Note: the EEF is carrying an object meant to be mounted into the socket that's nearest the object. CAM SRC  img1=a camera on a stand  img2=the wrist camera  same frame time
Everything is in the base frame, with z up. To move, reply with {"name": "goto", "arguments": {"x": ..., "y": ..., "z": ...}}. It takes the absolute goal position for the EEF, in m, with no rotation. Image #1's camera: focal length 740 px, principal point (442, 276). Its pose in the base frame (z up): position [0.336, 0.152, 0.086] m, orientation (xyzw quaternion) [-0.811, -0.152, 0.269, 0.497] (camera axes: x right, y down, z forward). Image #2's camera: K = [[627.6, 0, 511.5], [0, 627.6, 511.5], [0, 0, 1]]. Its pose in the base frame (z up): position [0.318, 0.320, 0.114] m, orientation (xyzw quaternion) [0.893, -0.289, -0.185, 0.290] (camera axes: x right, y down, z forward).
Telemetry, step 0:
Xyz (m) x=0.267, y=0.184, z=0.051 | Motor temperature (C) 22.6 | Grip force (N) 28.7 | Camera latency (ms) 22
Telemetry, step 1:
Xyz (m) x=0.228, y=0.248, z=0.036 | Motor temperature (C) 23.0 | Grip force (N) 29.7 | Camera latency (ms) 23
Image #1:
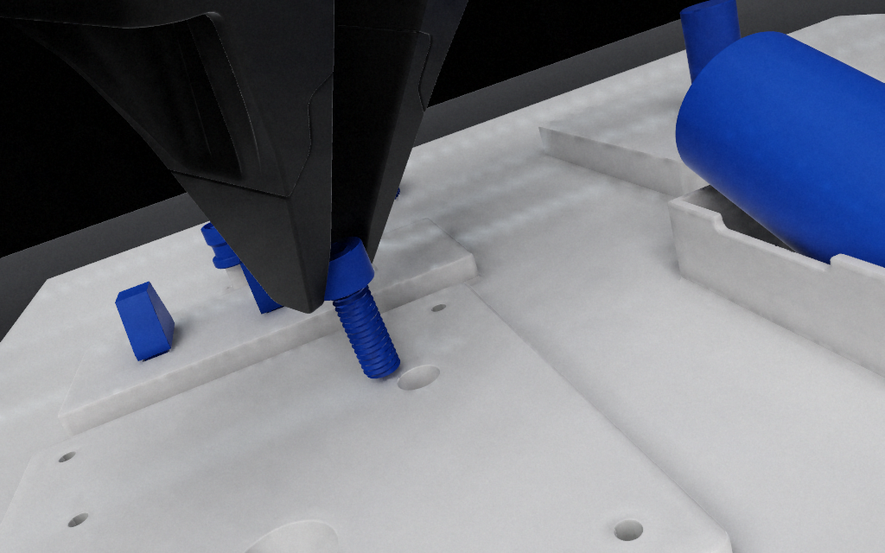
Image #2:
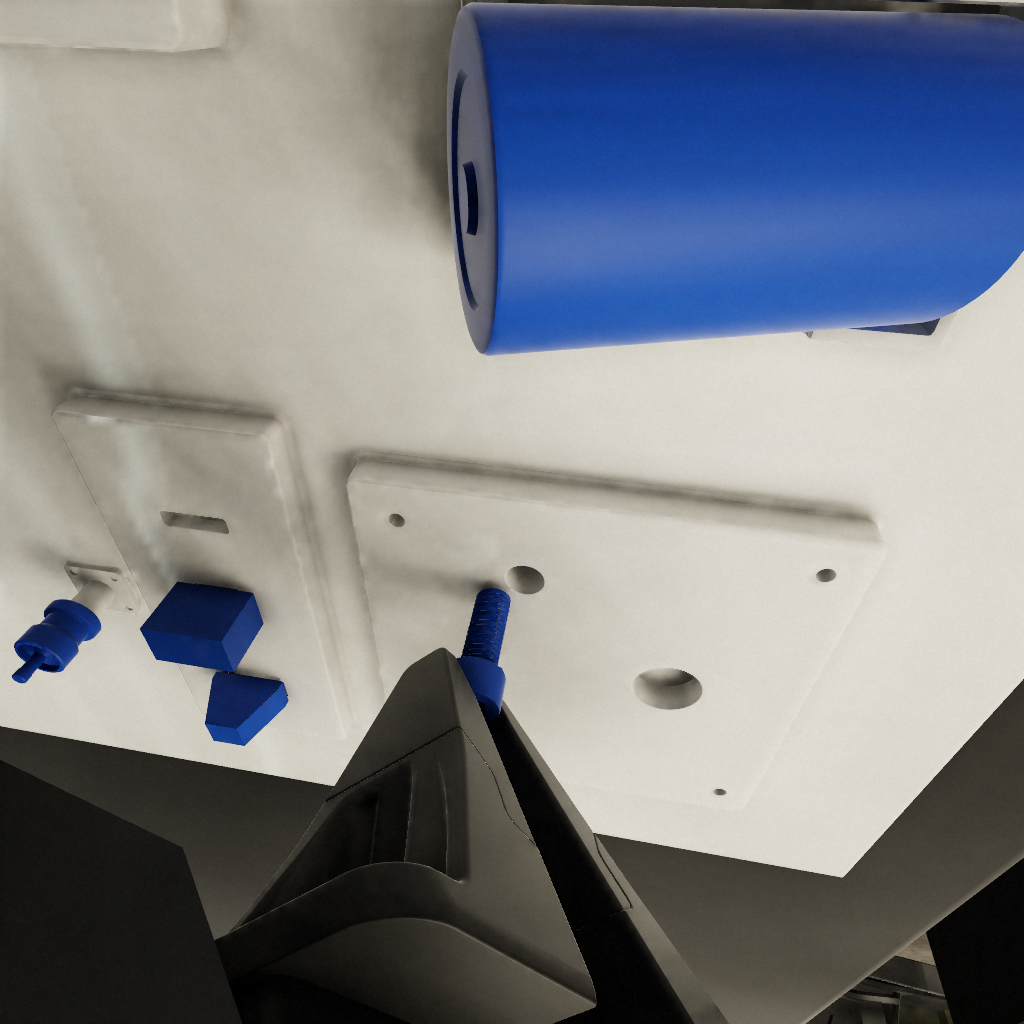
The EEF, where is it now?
x=0.228, y=0.248, z=0.036

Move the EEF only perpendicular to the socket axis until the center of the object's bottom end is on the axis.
{"name": "goto", "arguments": {"x": 0.237, "y": 0.248, "z": 0.036}}

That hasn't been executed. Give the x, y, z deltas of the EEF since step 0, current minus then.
x=-0.039, y=0.064, z=-0.015
